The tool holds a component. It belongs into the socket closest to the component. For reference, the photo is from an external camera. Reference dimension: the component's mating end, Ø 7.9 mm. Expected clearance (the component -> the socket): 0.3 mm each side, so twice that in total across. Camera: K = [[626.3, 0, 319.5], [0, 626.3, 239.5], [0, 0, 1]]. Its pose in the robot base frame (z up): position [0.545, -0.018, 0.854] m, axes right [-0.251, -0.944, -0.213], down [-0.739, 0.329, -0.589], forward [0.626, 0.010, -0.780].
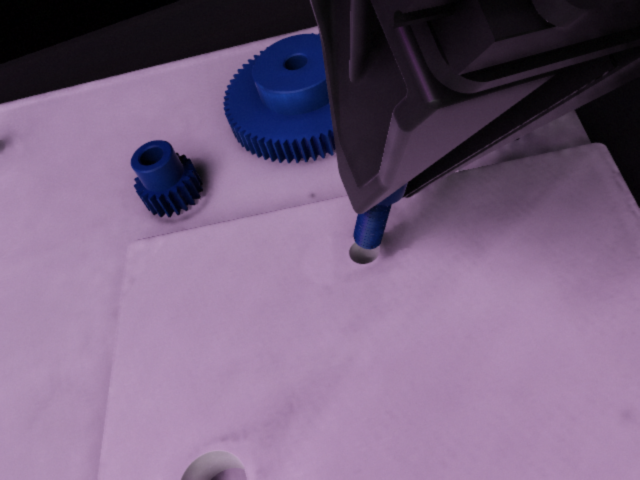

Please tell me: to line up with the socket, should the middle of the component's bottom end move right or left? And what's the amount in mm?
1.7 mm left
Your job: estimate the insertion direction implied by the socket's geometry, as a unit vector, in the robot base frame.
[0.00, 0.00, -1.00]
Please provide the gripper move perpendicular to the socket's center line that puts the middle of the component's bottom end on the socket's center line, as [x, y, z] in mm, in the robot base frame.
[2.7, 1.5, 0.0]
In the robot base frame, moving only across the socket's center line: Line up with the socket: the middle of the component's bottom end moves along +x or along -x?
+x
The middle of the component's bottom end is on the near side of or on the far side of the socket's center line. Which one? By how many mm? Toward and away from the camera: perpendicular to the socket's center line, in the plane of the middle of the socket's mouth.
2.5 mm to the near side
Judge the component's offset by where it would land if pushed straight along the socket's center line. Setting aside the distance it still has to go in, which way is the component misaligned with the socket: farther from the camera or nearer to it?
Nearer
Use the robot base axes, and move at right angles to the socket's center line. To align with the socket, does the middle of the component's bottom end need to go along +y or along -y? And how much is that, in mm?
1.5 mm +y
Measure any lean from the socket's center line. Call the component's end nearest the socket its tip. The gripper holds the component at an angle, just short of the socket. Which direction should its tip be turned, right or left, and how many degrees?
Right, 18.2 degrees
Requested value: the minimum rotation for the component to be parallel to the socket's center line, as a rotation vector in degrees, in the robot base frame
[-18, 3, 0]
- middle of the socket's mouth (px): x=364, y=250
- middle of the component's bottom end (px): x=367, y=237
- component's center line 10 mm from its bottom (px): x=373, y=213
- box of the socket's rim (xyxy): [349, 238, 379, 263]
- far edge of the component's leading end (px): x=364, y=226
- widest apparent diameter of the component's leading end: 29 px
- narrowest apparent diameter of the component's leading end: 22 px
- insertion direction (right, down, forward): [0.21, 0.59, 0.78]
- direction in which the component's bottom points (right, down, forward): [-0.10, 0.63, 0.77]
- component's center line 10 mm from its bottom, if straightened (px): x=361, y=215
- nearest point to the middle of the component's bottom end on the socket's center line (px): x=359, y=232
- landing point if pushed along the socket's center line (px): x=372, y=256
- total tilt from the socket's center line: 18.2°
